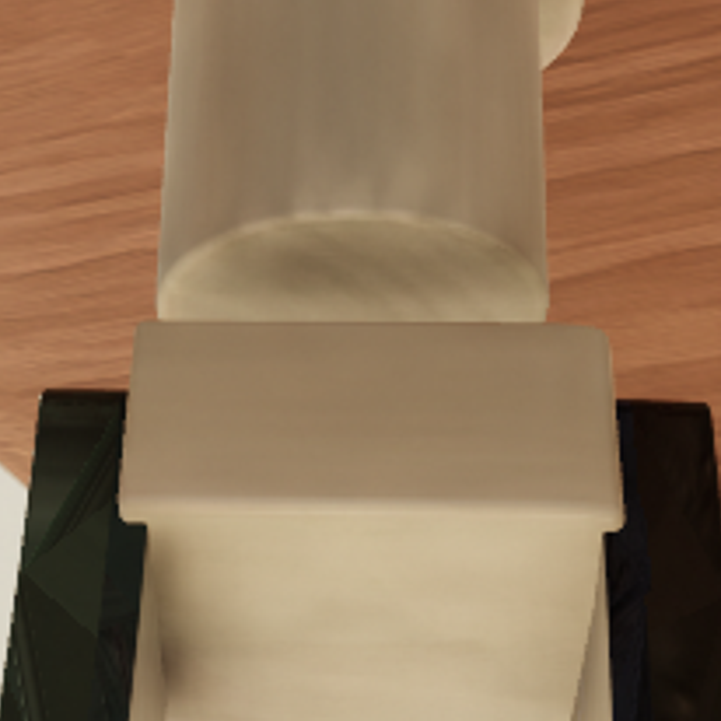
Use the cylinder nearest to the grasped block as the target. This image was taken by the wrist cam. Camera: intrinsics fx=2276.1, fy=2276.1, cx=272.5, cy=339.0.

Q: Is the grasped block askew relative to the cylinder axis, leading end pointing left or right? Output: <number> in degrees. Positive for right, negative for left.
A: 0.4

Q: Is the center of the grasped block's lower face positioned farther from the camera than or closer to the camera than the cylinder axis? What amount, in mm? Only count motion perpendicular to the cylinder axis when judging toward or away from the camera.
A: Closer, 8.1 mm

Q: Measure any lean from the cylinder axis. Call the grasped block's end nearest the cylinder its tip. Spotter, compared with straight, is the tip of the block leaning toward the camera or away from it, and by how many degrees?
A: Away from the camera, 11.7°

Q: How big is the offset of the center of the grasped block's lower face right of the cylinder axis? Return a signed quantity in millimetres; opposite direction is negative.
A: 1.7

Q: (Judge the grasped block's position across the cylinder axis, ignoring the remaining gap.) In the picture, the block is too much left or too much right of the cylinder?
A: Too much right
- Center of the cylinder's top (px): (349, 317)
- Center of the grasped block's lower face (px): (374, 459)
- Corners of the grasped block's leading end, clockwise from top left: (134, 314), (617, 316), (583, 585), (166, 580)
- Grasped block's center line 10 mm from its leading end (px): (373, 583)
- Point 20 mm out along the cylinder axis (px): (348, 571)
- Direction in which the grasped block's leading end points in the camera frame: [0.03, -0.76, 0.65]
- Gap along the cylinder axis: 15.3 mm
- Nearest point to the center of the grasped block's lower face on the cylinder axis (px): (348, 509)
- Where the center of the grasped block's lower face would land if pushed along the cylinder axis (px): (374, 260)
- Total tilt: 11.8°
